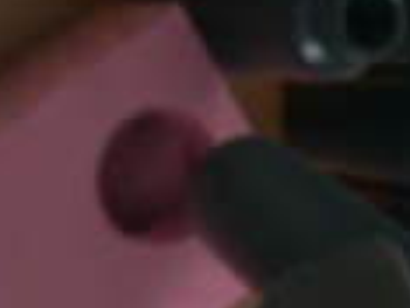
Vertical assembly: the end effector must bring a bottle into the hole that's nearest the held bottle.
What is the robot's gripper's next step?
Swing the bottle's tail end 14 degrees up in the image, pivoting on its leading end. Then guide it straight in.

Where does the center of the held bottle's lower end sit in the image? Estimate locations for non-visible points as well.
(243, 194)

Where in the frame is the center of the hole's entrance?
(161, 177)

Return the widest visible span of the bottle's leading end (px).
130 px

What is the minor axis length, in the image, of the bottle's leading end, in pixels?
111 px

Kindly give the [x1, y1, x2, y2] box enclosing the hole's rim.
[95, 106, 223, 246]

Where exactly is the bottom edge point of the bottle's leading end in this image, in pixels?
(223, 254)

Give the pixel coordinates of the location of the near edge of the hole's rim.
(97, 163)

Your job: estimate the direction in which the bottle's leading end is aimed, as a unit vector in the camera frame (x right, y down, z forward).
[-0.40, -0.38, 0.83]

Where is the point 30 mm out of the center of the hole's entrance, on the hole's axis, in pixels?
(248, 195)

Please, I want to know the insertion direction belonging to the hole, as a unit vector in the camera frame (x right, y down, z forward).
[-0.49, -0.16, 0.86]

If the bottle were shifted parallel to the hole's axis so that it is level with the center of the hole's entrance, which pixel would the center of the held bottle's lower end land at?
(160, 177)

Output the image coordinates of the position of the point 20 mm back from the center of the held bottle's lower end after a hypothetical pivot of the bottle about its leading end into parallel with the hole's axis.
(315, 209)
